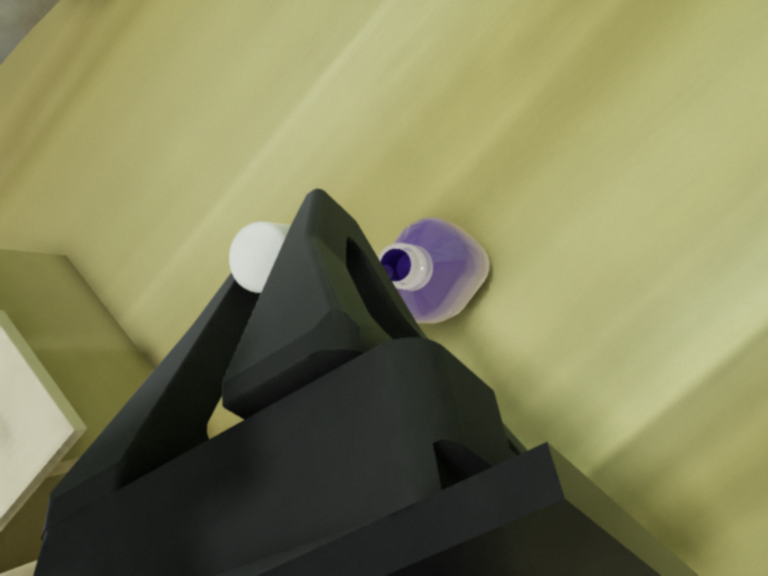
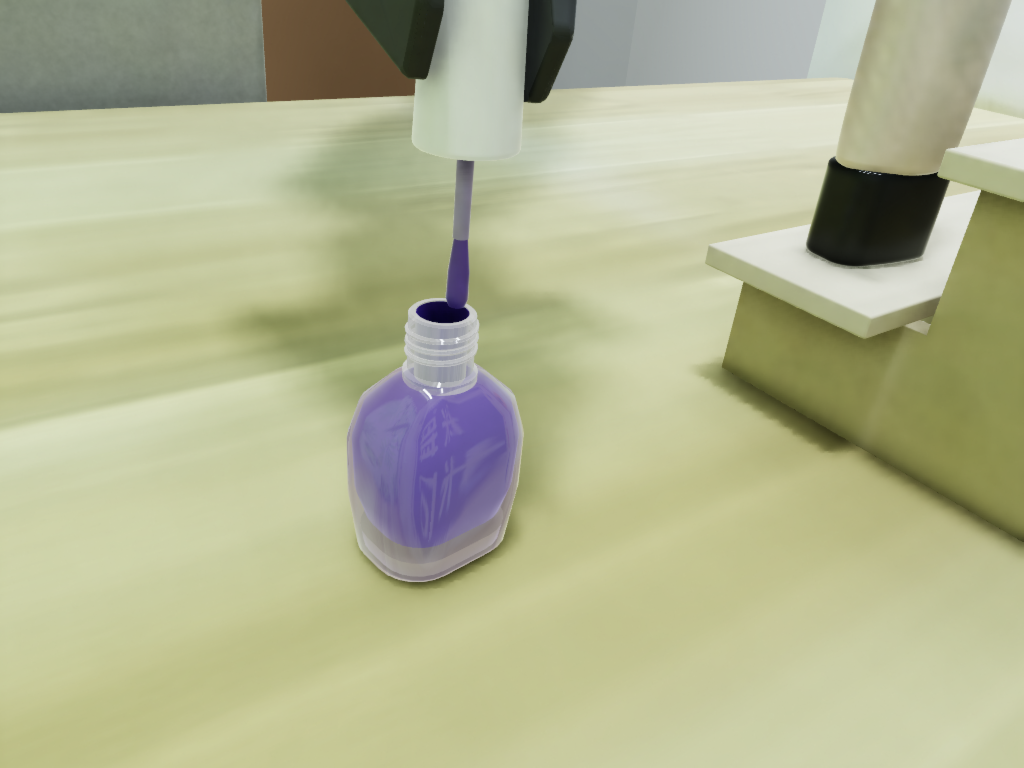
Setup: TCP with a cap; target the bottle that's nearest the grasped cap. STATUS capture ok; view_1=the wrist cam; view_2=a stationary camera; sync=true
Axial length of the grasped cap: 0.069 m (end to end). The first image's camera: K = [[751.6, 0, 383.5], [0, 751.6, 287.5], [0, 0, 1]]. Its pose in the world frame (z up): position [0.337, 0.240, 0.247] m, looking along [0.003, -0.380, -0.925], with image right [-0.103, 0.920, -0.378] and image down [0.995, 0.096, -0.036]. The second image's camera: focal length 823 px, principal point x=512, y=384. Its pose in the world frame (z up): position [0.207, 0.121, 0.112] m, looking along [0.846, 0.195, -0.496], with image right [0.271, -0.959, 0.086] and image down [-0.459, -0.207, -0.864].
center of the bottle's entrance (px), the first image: x=395, y=264
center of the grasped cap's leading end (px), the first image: x=388, y=272
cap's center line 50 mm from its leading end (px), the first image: x=302, y=262
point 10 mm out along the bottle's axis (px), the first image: x=381, y=262
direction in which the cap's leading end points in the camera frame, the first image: [0.38, 0.03, 0.92]
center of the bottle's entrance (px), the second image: x=442, y=311
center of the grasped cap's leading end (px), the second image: x=456, y=305
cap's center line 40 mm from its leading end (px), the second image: x=471, y=64
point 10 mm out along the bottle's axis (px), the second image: x=445, y=257
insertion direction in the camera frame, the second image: [-0.09, 0.86, 0.50]
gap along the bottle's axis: 0.5 mm
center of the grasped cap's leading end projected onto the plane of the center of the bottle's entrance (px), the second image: x=456, y=308
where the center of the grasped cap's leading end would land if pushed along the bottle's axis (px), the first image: x=389, y=272

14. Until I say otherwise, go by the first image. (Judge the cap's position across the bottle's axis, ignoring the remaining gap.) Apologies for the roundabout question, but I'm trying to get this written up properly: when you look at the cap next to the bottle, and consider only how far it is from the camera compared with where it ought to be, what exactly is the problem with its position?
It's too far from the camera

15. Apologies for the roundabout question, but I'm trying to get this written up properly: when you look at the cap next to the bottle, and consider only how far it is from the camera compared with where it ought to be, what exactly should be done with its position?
Move it closer to the camera

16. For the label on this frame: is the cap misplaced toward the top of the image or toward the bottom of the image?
Bottom

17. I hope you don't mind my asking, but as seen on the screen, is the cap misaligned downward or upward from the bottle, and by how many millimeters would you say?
Downward, 2.5 mm

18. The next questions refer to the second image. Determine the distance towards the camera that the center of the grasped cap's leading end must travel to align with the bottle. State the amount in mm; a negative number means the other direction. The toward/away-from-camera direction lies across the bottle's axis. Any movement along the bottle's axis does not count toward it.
1.7

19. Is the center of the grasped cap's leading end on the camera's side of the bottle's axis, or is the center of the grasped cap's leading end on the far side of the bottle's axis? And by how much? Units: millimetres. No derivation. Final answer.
far side, 1.7 mm
